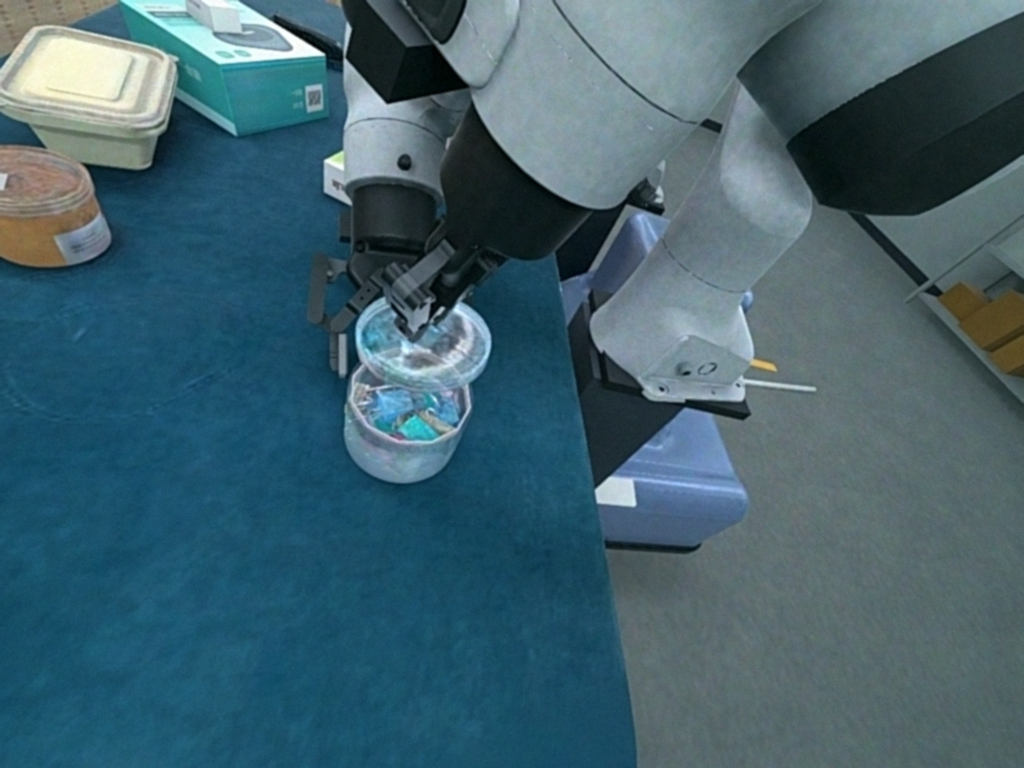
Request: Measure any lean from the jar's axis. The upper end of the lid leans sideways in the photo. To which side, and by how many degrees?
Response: Left, 6°

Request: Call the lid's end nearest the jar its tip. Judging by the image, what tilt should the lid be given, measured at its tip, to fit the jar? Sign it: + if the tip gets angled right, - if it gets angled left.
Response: -6°

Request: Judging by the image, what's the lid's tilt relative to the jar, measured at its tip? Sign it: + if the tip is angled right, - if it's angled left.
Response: 6°

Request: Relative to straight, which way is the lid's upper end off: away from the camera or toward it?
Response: Its upper end is off away from the camera.

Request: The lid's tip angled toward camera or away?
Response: toward

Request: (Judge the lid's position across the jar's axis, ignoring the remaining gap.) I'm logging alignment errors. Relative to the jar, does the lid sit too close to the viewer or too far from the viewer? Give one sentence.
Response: It sits too far from the viewer.

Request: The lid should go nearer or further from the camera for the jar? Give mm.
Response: Nearer, 29 mm.
